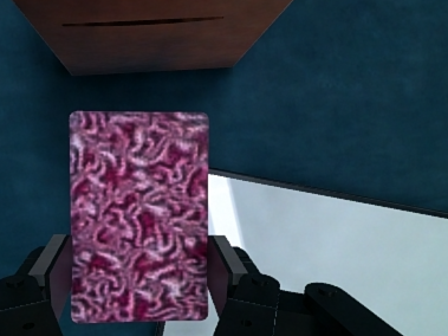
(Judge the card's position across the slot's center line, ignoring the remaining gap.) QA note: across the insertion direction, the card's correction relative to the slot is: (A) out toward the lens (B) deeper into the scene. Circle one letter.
A
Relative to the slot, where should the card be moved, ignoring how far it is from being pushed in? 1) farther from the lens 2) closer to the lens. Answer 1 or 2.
2
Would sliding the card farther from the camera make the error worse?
Yes
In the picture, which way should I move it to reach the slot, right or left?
right
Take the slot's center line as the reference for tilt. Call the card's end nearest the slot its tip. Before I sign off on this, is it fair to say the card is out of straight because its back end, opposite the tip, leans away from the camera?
No
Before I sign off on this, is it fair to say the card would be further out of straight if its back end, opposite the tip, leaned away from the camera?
No
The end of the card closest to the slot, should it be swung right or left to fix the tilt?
It should be swung left.
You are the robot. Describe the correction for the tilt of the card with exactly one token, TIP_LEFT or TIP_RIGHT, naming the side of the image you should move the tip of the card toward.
TIP_LEFT
